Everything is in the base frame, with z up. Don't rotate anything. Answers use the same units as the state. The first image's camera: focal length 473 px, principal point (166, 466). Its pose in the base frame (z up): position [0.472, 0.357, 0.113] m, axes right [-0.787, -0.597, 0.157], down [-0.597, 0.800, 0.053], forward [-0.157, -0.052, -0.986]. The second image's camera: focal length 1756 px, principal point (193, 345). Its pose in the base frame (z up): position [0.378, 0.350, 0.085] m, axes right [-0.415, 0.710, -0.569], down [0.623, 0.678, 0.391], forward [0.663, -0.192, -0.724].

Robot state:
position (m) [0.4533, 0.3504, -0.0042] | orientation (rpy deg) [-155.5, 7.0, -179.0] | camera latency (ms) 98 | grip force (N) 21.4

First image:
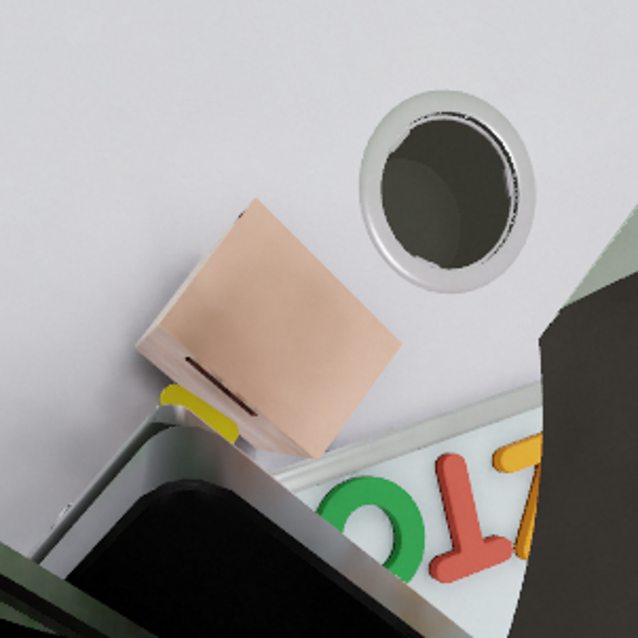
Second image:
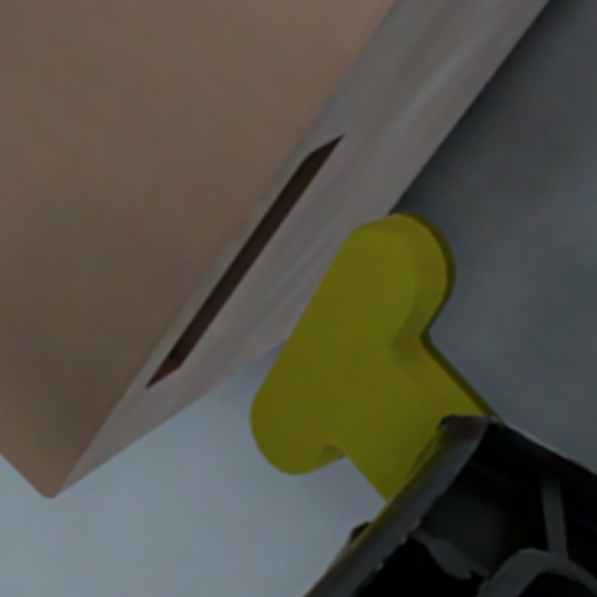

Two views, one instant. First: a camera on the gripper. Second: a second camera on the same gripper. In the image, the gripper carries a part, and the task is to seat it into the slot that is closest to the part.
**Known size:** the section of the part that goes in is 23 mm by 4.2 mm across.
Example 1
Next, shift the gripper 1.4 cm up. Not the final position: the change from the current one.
[0.0000, 0.0000, 0.0140]
